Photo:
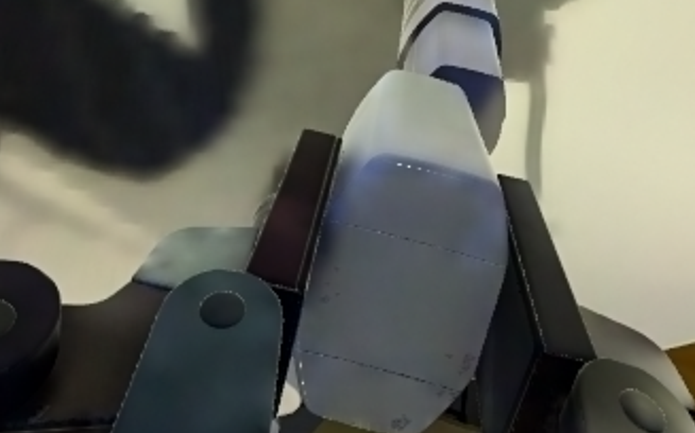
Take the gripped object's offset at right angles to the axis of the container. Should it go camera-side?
No.
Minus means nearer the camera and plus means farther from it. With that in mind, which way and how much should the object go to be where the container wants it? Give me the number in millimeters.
+3.0 mm
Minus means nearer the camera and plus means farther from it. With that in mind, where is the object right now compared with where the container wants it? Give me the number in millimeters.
-3.0 mm
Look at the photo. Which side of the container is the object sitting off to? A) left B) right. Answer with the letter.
A
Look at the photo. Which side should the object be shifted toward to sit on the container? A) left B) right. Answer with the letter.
B
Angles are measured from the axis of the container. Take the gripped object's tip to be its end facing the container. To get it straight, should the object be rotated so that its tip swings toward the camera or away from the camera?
Toward the camera
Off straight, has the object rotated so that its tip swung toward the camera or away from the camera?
Away from the camera
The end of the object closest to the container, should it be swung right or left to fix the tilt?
It should be swung right.
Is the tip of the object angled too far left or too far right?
Too far left
